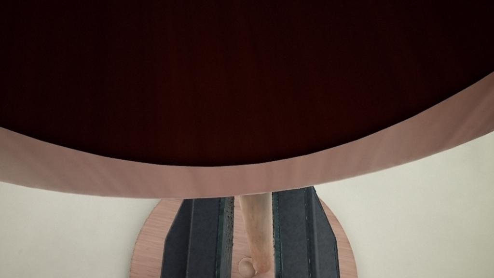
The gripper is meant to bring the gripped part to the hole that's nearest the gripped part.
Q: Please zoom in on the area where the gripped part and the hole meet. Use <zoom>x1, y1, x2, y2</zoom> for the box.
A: <zoom>220, 178, 320, 278</zoom>
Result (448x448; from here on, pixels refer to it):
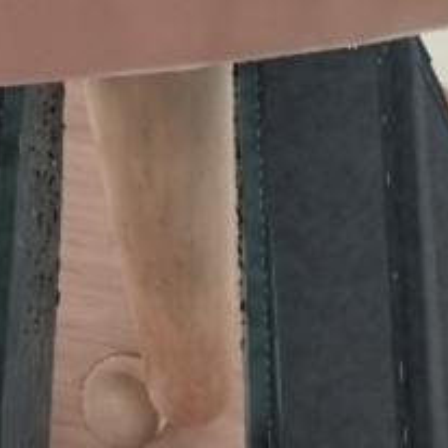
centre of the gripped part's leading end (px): (190, 383)
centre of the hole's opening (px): (127, 399)
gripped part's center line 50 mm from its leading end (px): (181, 295)
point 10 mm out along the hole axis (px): (138, 382)
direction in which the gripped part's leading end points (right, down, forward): [0.06, 0.47, 0.88]
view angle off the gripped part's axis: 11 degrees
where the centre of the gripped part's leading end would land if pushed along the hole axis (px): (183, 393)
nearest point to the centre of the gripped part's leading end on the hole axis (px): (133, 389)
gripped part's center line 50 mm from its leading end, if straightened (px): (269, 278)
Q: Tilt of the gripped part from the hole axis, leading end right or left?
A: right
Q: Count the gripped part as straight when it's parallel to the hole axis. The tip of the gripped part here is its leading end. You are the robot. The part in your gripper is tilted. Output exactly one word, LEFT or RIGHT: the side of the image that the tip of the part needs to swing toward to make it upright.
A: LEFT
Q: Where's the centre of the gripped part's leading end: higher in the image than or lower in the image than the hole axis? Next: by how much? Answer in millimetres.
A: higher, 1.1 mm
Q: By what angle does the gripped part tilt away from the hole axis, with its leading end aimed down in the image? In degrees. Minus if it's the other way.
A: -3
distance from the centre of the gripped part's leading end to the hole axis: 8.1 mm
